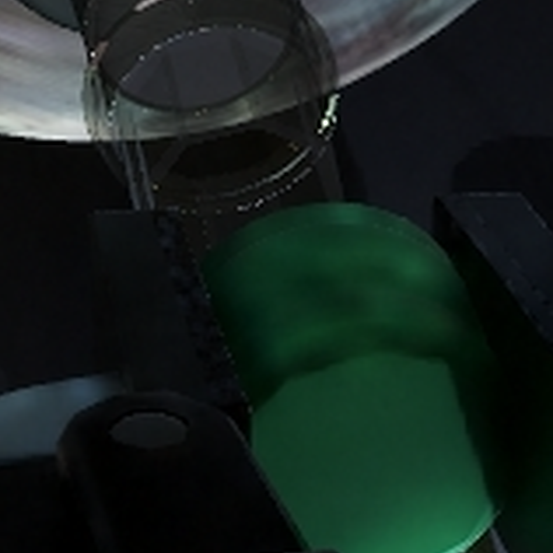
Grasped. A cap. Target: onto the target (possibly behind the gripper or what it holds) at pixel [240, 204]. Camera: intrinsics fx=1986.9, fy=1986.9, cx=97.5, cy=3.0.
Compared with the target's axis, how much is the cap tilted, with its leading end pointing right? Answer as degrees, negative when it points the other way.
-2
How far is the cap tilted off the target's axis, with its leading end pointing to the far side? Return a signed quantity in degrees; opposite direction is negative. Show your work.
Leading end at (315, 327)
10 mm back along its center line: (341, 402)
If it were straight, that would be at (340, 411)
The difference has a component of 8.4 px to the near side
At about 9.06 px/mm, that's 8.4 / 9.06 = 0.9 mm
Its rear end leans asin(0.9 / 10) = 5° that way, so its leading end points to the far side
Answer: 5
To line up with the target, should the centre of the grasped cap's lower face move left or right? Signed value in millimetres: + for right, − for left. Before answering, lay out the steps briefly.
Leading end at (315, 327), target at (240, 204)
Gap along the axis ≈ 20.3 mm
Pushed straight on, it lands at (273, 181)
Its miss has a component of 38.1 px right
Scale that way ≈ 10.81 px/mm
Offset = 38.1 / 10.81 = 3.5 mm
Answer: -3.5
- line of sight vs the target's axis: 39°
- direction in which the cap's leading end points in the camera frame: [-0.11, -0.45, 0.89]
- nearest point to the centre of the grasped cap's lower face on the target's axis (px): (279, 352)
